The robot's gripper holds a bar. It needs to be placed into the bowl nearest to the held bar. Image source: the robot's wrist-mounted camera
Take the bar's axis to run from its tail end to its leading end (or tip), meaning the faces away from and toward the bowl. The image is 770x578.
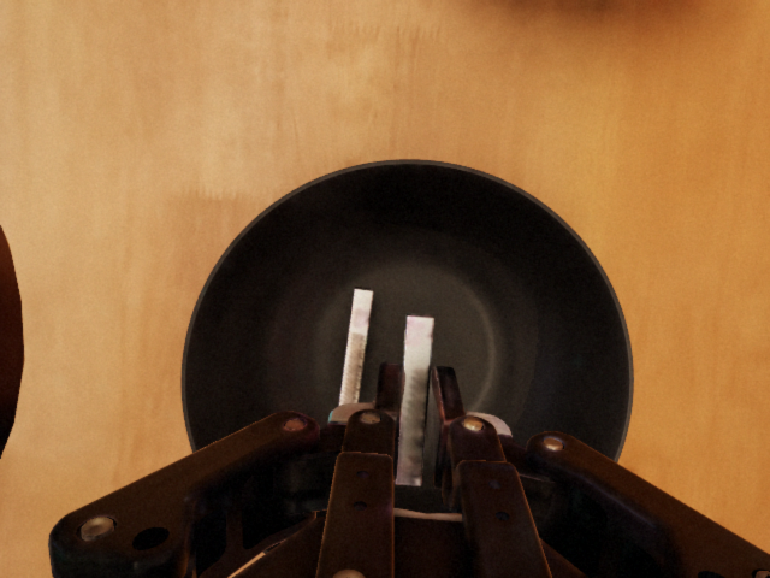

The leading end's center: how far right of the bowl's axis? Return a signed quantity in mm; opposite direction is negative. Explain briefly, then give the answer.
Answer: Leading end at (413, 393), bowl at (409, 389)
Gap along the axis ≈ 10.5 mm
Pushed straight in, it lands at (411, 385)
Its miss has a component of 2.6 px right
Scale that way ≈ 2.66 px/mm
Offset = 2.6 / 2.66 = 1.0 mm
Final answer: 1.0
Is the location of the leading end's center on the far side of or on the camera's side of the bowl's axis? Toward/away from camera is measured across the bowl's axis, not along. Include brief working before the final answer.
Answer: Leading end at (413, 393), bowl at (409, 389)
Gap along the axis ≈ 10.5 mm
Pushed straight in, it lands at (411, 385)
Its miss has a component of 3.2 px towards the camera
Scale that way ≈ 2.61 px/mm
Offset = 3.2 / 2.61 = 1.2 mm
Final answer: camera's side
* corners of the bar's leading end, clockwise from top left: (406, 312), (432, 314), (420, 473), (394, 471)
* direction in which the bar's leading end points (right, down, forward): [0.01, -0.02, 1.00]
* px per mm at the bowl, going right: 2.7
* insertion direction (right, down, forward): [-0.02, -0.09, 1.00]
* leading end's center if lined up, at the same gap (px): (411, 397)
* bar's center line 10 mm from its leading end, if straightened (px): (415, 401)
